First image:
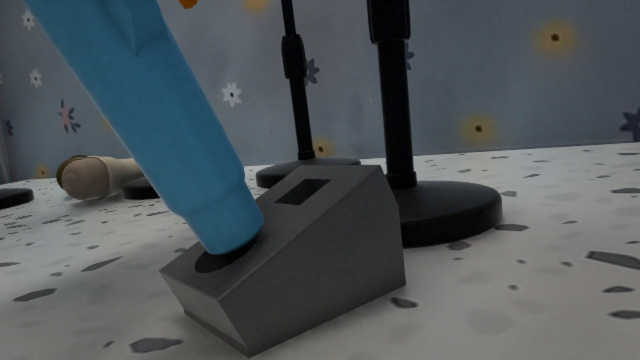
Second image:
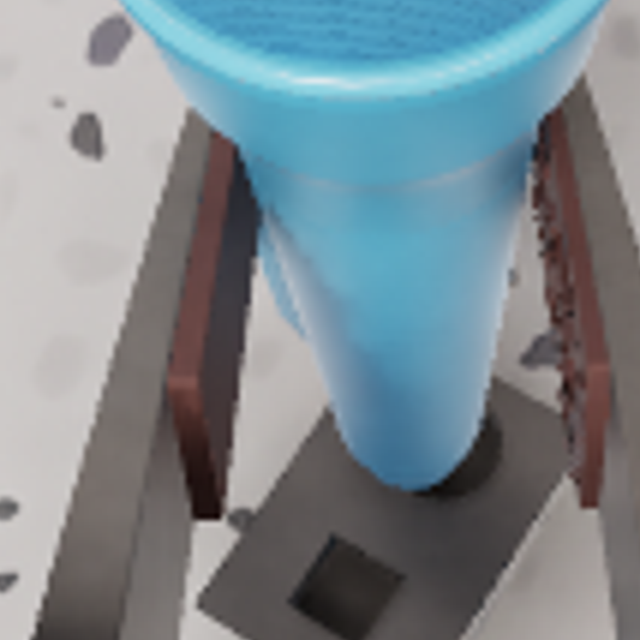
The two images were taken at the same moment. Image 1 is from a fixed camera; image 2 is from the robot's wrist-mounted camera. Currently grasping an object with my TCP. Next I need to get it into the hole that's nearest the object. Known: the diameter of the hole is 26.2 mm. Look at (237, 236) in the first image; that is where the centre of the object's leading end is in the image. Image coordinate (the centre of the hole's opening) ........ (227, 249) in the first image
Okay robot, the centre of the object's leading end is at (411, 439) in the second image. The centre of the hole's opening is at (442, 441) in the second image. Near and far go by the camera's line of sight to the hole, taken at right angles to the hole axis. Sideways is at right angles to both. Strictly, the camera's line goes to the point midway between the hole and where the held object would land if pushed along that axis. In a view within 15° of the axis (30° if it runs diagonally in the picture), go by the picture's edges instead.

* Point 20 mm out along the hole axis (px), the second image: (441, 417)
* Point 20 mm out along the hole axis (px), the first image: (199, 204)
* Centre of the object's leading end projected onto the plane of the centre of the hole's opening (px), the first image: (242, 245)
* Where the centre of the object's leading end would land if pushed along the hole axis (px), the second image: (412, 443)
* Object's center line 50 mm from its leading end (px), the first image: (160, 112)
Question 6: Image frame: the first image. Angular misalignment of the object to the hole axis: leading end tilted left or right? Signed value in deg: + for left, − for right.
-1
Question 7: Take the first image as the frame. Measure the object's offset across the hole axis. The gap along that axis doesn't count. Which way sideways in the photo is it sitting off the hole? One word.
right
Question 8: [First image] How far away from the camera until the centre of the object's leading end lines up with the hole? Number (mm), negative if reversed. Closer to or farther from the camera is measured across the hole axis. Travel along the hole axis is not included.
+3.9
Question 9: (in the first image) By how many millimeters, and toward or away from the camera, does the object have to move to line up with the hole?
3.9 mm away from the camera.
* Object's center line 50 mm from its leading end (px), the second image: (406, 369)
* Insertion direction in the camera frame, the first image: [0.42, 0.85, 0.33]
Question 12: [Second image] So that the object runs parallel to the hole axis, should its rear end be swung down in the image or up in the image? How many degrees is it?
Down, 1°
